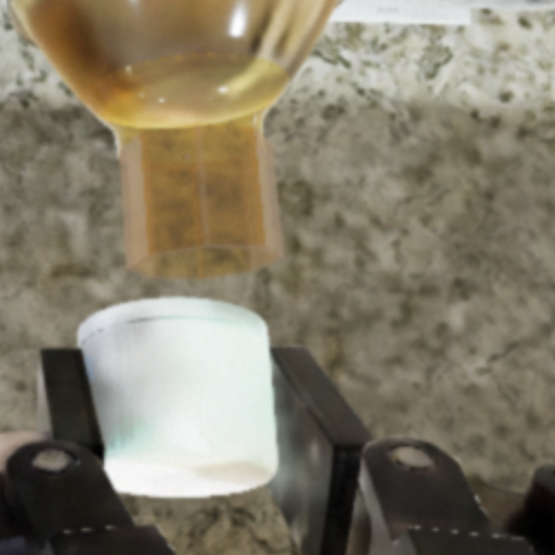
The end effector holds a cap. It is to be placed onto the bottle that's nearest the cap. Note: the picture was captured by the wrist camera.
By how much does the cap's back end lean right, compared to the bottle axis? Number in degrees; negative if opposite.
-3
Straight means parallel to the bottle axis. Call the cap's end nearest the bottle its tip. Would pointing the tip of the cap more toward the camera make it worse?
No
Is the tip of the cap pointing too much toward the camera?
No
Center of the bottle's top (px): (204,264)
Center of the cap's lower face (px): (170,333)
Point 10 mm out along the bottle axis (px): (208,320)
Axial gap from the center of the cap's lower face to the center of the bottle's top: 12.4 mm
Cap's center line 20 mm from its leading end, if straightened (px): (180,452)
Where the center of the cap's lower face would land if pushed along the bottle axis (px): (164,262)
